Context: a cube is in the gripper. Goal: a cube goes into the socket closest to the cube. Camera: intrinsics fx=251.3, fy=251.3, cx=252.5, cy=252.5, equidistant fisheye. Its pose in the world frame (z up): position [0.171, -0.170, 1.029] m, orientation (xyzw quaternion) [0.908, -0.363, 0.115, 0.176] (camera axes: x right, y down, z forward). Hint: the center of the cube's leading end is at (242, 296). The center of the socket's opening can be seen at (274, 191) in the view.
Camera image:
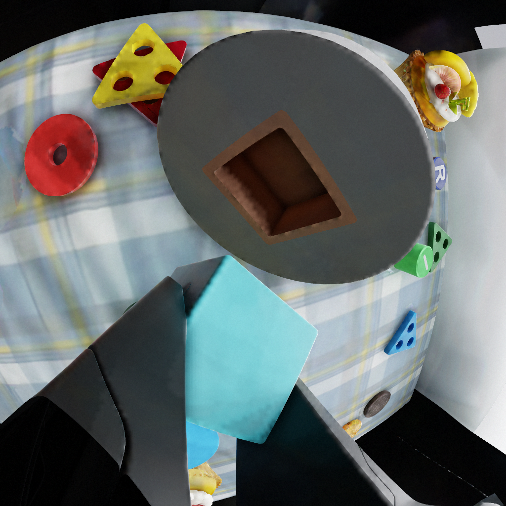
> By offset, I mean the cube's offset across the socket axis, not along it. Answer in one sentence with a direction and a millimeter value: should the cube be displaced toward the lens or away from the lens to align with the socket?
It should be displaced 4.0 mm toward the lens.
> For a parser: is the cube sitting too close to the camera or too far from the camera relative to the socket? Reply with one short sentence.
It is too far from the camera.
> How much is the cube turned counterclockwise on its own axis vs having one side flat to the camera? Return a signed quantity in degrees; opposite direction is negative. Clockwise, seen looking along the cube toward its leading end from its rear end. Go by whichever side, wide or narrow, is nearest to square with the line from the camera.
-28.7
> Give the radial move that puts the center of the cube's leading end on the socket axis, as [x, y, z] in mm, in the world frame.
[0.0, 8.6, -0.1]
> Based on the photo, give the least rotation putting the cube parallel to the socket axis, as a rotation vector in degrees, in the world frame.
[-2, 6, -3]
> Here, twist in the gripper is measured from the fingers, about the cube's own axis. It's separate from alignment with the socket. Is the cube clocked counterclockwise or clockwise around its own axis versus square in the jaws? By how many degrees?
Counterclockwise, 2.3°
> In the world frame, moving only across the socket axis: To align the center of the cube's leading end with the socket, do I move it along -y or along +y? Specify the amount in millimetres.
+y, 8.6 mm
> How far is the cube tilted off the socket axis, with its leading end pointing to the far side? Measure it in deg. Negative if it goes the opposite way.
-6.8
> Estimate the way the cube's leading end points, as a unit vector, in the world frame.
[0.90, 0.06, -0.43]
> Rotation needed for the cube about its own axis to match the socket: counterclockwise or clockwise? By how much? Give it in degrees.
Clockwise, 3.4°
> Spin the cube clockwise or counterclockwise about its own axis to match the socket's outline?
Clockwise
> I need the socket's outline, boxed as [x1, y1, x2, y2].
[212, 125, 342, 237]
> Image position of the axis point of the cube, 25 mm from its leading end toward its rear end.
(192, 384)
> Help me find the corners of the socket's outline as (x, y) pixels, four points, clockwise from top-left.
(212, 172), (281, 125), (342, 215), (268, 237)
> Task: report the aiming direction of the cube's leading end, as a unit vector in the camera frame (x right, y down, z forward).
[0.46, -0.77, 0.44]
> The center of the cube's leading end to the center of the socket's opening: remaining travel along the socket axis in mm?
34.1 mm
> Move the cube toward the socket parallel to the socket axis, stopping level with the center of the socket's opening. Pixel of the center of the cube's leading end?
(289, 211)
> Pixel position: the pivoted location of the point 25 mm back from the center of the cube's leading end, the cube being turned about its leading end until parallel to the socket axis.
(192, 384)
